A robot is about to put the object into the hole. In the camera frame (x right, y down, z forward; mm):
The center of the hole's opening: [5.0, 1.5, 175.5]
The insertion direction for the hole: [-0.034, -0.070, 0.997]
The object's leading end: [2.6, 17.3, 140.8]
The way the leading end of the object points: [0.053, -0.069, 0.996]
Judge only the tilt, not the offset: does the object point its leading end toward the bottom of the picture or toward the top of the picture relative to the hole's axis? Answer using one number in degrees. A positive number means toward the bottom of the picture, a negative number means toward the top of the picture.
0
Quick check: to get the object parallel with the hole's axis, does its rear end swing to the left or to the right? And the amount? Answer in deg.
5° right
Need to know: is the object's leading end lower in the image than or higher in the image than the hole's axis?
Lower
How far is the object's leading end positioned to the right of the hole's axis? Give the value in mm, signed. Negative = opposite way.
-4
